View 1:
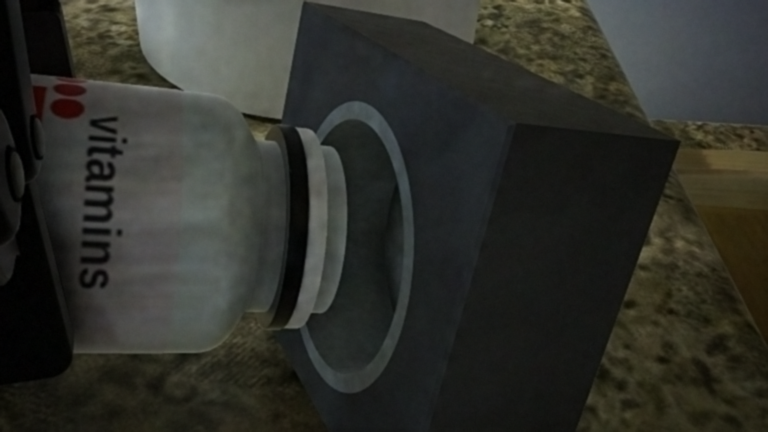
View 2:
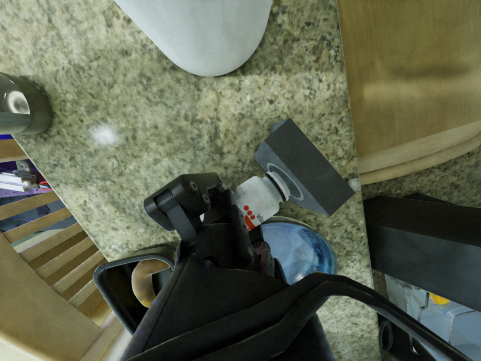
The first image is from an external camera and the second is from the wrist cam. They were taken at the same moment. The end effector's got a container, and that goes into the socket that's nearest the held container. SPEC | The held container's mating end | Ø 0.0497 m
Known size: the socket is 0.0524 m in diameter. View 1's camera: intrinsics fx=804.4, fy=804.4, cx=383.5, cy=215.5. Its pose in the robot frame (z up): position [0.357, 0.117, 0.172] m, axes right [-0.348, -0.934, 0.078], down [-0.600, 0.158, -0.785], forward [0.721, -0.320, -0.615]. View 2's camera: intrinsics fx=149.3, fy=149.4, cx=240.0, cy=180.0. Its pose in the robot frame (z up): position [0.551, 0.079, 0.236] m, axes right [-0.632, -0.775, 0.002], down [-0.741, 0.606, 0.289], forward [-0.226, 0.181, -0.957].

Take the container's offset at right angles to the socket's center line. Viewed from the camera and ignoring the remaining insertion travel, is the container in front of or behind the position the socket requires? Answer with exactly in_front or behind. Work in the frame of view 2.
in_front

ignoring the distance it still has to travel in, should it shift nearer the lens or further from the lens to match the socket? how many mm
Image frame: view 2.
further from the lens, 3 mm

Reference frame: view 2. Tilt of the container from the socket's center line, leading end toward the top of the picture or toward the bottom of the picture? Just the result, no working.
Down

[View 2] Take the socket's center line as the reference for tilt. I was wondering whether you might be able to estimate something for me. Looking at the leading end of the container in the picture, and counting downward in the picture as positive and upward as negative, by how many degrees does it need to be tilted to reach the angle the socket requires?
-8°

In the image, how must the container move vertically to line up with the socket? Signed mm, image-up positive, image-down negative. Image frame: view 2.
-1 mm

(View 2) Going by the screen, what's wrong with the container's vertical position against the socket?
It's high

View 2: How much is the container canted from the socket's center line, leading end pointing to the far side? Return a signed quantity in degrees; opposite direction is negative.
-1

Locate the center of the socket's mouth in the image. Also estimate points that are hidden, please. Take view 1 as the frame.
(342, 245)

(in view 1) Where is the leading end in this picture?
(322, 229)

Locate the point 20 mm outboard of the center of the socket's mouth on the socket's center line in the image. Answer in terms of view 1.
(249, 243)

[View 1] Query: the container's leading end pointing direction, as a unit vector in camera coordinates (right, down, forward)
[0.94, 0.06, 0.33]

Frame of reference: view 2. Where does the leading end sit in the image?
(281, 183)

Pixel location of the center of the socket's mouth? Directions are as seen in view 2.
(283, 181)

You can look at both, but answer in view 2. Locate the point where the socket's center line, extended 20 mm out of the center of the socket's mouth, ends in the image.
(271, 192)

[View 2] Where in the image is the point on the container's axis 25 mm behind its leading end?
(263, 195)

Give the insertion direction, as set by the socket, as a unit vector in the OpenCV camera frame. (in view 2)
[0.75, -0.66, 0.06]

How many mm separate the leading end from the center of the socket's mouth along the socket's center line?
5 mm

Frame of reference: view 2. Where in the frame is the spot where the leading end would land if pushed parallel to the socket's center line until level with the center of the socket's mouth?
(283, 180)

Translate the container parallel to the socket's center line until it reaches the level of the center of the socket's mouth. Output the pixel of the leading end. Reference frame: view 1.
(343, 230)
